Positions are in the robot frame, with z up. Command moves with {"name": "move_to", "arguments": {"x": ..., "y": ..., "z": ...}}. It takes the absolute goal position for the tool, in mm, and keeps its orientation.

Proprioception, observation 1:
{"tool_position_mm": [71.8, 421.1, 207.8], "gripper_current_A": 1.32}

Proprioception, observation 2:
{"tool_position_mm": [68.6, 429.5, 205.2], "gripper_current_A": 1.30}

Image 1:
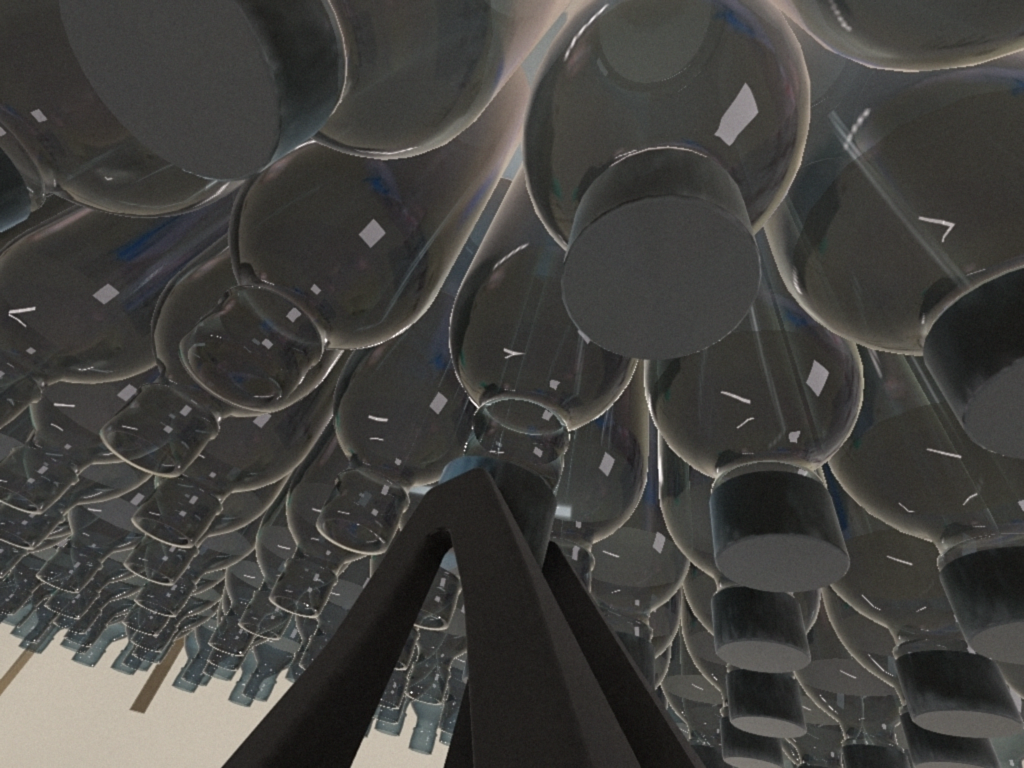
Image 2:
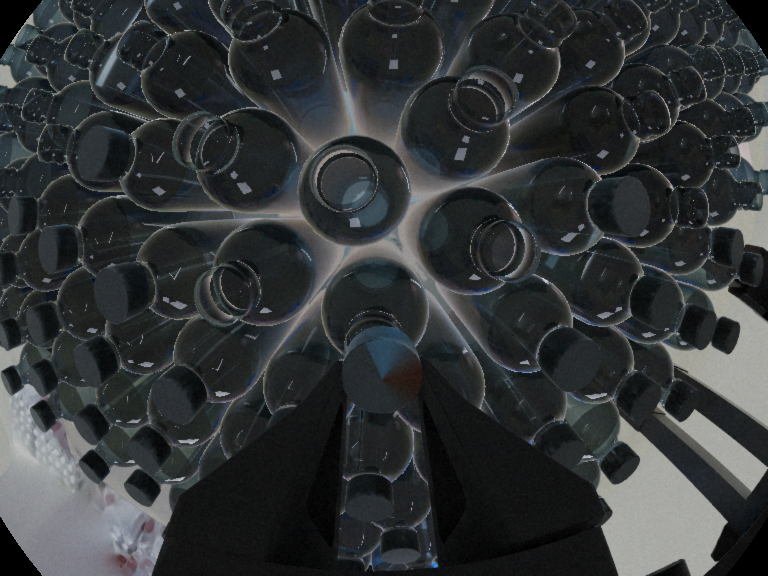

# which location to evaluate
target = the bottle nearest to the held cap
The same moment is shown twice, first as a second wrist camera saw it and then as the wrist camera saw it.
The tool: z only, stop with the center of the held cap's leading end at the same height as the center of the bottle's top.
{"name": "move_to", "arguments": {"x": 68.6, "y": 429.5, "z": 201.2}}
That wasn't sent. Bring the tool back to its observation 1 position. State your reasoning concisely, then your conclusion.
Now at [68.6, 429.5, 205.2]
Move by [3.2, -8.4, 2.6]
x: 68.6 + 3.2 = 71.8
y: 429.5 - 8.4 = 421.1
z: 205.2 + 2.6 = 207.8
Answer: {"name": "move_to", "arguments": {"x": 71.8, "y": 421.1, "z": 207.8}}
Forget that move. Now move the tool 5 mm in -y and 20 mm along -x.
{"name": "move_to", "arguments": {"x": 48.6, "y": 424.5, "z": 205.2}}
